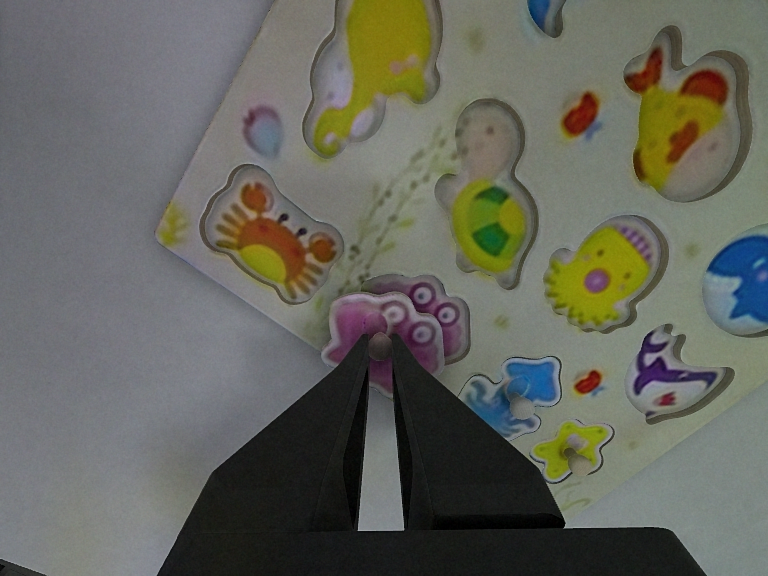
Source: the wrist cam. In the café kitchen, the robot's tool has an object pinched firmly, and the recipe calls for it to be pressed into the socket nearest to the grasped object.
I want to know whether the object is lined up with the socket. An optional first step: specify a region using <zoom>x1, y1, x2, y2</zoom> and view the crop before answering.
<zoom>200, 210, 510, 520</zoom>
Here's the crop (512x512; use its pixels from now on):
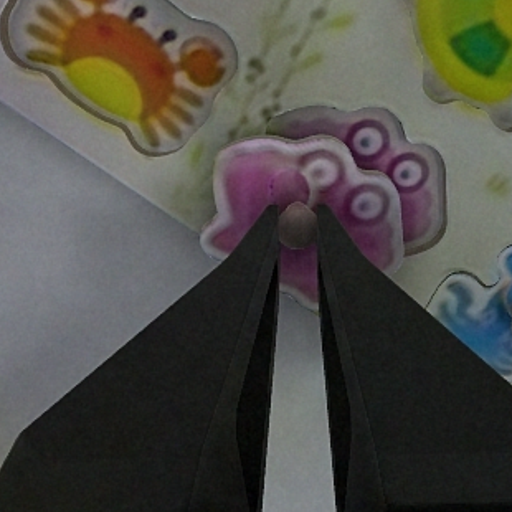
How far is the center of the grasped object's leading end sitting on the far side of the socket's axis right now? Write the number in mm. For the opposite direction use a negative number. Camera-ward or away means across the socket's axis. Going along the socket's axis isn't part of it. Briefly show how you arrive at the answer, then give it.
Leading end at (304, 217), socket at (352, 191)
Gap along the axis ≈ 3.4 mm
Pushed straight in, it lands at (304, 211)
Its miss has a component of 12.3 px away from the camera
Scale that way ≈ 2.89 px/mm
Offset = 12.3 / 2.89 = 4.3 mm
Answer: 4.3
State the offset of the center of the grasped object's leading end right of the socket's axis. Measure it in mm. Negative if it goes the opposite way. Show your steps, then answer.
Leading end at (304, 217), socket at (352, 191)
Gap along the axis ≈ 3.4 mm
Pushed straight in, it lands at (304, 211)
Its miss has a component of 51.4 px left
Scale that way ≈ 3.22 px/mm
Offset = 51.4 / 3.22 = 16.0 mm
Answer: -16.0
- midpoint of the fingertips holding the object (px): (298, 220)
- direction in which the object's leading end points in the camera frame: [-0.03, -0.29, 0.96]
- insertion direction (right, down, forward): [-0.02, -0.29, 0.96]
